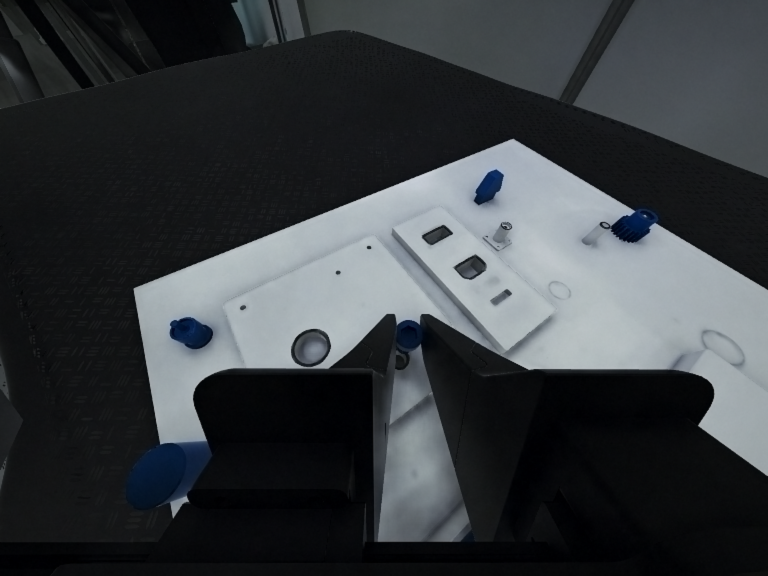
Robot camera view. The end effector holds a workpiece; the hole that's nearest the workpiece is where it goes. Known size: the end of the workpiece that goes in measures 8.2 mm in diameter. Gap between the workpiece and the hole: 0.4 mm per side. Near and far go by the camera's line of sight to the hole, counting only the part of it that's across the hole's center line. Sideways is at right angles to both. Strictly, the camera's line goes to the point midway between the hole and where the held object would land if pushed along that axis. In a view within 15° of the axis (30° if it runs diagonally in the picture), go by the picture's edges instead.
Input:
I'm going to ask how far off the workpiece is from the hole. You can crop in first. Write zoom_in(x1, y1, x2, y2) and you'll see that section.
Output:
zoom_in(340, 300, 440, 400)
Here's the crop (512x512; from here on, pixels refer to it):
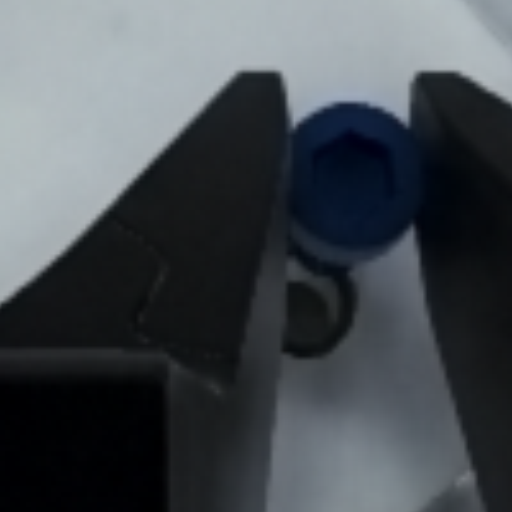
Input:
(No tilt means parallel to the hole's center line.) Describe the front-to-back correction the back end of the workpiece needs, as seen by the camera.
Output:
Leaning away from the camera
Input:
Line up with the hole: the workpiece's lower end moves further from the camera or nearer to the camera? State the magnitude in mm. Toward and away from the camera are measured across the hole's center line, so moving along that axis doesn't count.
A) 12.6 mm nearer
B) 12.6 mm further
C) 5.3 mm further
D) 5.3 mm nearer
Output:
D
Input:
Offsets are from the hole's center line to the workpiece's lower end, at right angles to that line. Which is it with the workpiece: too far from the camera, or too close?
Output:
Too far from the camera, 5.3 mm.
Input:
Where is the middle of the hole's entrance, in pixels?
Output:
(299,297)
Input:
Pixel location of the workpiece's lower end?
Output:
(326,237)
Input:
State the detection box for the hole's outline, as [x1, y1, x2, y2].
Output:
[258, 256, 340, 339]
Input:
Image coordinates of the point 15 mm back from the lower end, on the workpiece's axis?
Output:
(339,206)
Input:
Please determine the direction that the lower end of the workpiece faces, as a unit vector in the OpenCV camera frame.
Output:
[-0.01, 0.42, 0.91]
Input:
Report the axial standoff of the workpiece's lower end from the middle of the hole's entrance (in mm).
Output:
6.3
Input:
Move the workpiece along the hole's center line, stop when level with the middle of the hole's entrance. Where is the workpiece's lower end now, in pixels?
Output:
(320,254)
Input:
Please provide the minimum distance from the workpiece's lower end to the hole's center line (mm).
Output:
5.3
